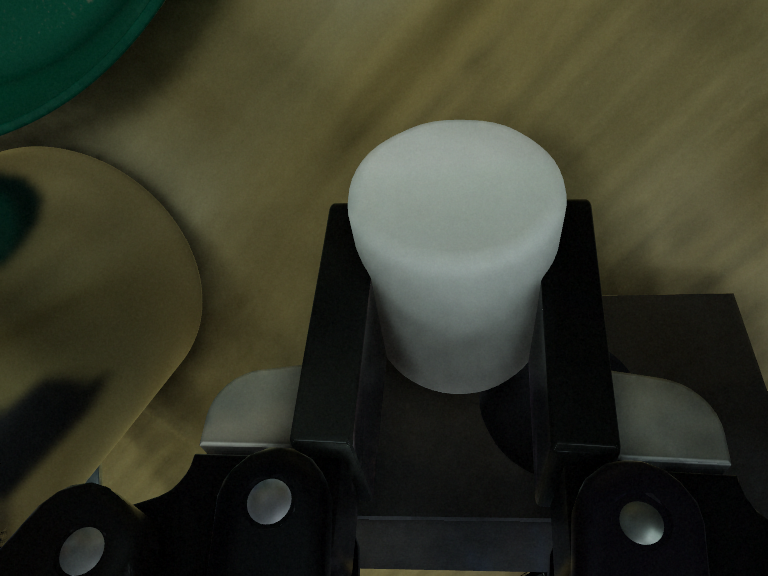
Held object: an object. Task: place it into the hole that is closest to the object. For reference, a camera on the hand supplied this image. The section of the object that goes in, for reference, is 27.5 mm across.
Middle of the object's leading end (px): (457, 327)
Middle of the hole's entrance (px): (560, 402)
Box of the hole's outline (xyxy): [479, 333, 645, 482]
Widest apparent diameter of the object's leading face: 160 px
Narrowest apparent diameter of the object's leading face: 131 px
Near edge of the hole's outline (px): (551, 480)
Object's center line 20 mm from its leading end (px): (455, 246)
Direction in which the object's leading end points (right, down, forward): [0.10, 0.61, 0.78]
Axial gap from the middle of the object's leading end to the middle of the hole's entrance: 20.6 mm
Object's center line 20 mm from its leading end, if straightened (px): (459, 251)
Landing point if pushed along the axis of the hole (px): (456, 383)

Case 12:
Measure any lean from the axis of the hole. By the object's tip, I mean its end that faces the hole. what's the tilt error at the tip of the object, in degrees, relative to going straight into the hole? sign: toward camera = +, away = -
+2°

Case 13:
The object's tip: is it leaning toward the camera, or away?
toward

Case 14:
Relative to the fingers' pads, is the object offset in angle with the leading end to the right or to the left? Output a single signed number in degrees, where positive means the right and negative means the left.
0

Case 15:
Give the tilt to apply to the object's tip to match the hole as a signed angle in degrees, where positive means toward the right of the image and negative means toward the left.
-2°

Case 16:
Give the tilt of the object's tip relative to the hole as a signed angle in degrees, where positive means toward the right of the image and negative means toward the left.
+2°
